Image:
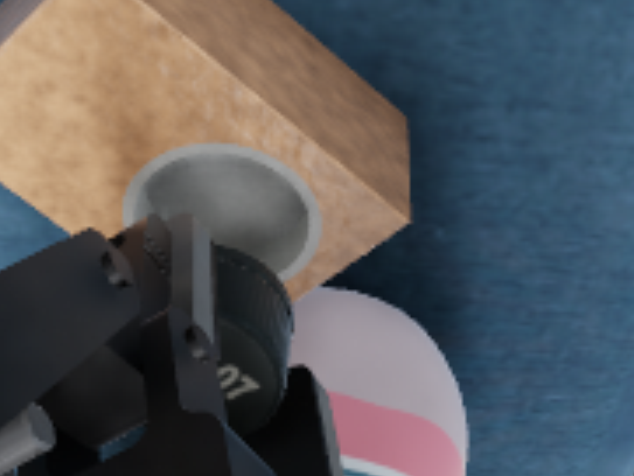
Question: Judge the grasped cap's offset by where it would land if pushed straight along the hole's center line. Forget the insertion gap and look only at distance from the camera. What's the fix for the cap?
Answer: Move it toward the camera.

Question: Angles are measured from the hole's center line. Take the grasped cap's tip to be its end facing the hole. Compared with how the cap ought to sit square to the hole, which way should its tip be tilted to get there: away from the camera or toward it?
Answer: Toward it

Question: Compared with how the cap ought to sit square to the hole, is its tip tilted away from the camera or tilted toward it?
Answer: Away from the camera

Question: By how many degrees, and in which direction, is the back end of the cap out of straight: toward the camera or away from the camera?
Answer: 9°, toward the camera
